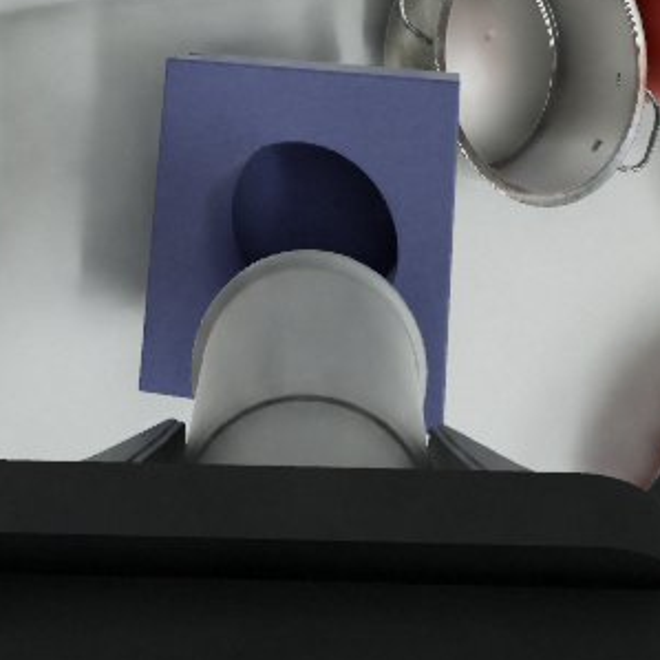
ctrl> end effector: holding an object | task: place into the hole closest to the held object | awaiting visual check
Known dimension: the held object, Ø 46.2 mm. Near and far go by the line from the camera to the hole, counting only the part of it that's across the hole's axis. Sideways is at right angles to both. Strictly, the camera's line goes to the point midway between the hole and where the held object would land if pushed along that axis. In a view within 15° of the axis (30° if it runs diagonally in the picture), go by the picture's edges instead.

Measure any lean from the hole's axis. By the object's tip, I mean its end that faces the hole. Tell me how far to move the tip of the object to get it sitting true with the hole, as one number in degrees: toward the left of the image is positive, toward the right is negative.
-9.5°
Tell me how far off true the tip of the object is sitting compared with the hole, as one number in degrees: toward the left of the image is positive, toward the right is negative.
9.5°
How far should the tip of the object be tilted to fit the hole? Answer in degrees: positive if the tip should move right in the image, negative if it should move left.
+9.5°
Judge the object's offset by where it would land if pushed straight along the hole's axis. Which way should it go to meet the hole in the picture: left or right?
Left
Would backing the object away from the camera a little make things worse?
Yes
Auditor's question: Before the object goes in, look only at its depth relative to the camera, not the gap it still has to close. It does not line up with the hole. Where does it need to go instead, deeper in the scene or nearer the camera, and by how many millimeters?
Nearer the camera, 7.1 mm
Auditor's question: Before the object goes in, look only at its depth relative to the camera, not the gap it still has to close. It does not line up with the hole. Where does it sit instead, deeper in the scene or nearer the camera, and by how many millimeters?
Deeper in the scene, 7.1 mm
